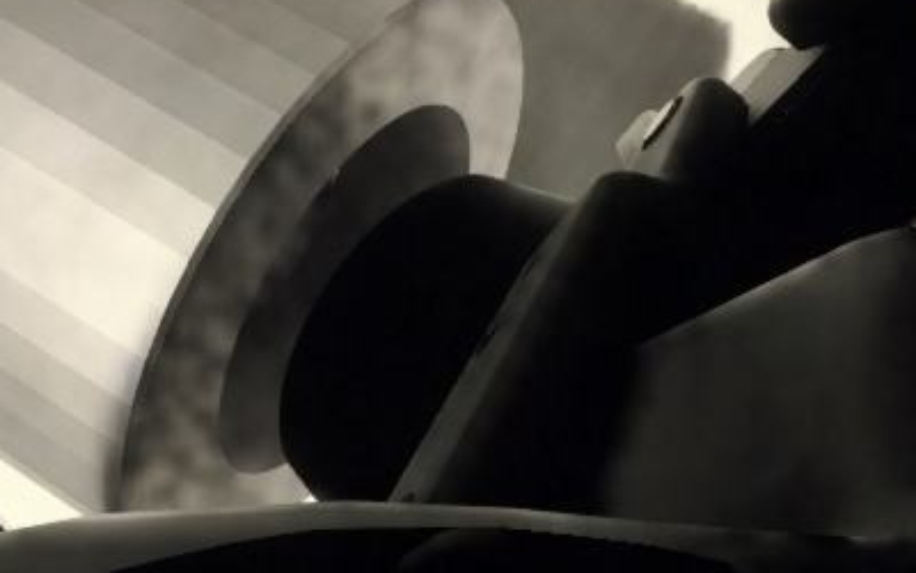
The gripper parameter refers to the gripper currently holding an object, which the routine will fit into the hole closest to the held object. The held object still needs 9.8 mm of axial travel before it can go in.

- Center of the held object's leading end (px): (406, 331)
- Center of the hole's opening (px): (356, 295)
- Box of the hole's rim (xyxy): [219, 104, 470, 473]
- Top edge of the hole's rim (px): (462, 118)
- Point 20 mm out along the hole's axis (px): (477, 367)
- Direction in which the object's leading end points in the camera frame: [-0.78, -0.51, 0.36]
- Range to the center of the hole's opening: 15.3 cm
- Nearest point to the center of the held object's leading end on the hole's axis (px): (415, 330)
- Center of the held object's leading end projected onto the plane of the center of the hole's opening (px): (346, 295)

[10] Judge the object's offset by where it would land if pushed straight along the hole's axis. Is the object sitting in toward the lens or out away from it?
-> in

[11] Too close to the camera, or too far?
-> Too close.

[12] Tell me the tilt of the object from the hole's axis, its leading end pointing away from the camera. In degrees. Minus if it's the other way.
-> 11

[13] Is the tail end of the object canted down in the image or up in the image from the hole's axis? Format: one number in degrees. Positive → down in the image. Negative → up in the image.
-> 3

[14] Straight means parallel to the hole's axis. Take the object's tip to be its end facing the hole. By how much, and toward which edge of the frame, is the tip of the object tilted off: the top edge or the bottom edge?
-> 3° toward the top edge
